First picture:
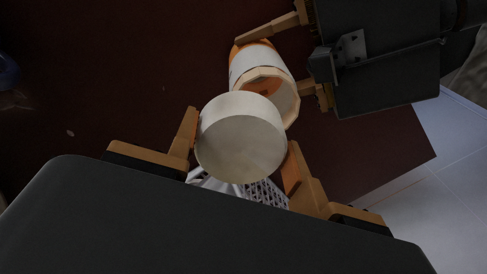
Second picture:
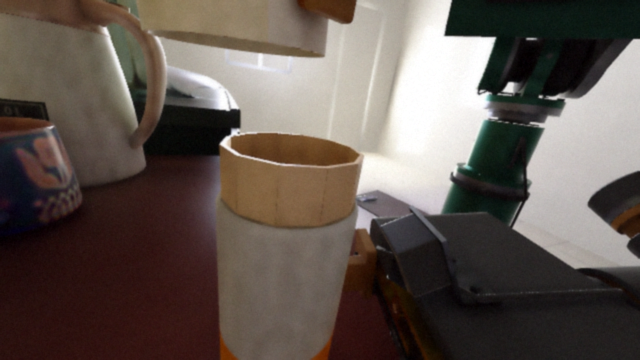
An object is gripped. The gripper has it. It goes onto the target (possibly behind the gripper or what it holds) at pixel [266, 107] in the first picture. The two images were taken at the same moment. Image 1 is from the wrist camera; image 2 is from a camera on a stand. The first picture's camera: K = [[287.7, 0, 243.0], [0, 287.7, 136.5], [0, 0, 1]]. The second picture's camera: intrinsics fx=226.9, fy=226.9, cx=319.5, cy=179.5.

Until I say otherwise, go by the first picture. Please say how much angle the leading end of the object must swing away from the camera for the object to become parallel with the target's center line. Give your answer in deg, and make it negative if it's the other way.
4.9
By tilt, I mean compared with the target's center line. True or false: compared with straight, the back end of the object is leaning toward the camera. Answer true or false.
false
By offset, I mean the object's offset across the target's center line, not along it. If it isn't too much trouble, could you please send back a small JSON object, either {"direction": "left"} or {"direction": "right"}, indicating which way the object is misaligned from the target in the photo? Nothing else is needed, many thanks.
{"direction": "left"}
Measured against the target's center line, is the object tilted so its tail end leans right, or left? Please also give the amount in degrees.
left, 1.0 deg
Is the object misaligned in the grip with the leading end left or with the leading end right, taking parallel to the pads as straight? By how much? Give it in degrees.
left, 0.2 deg
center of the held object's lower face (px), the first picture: (239, 129)
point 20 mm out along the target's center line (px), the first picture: (270, 120)
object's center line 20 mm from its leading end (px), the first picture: (240, 149)
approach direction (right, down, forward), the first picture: [-0.04, -0.50, 0.86]
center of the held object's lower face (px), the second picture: (243, 47)
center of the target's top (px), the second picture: (295, 145)
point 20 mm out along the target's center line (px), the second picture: (300, 83)
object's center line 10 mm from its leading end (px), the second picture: (242, 8)
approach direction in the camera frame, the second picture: [-0.13, 0.93, 0.35]
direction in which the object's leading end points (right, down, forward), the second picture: [-0.10, 0.90, 0.42]
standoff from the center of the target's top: 28.3 mm
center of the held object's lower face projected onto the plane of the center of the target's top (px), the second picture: (243, 136)
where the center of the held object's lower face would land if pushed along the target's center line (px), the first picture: (238, 109)
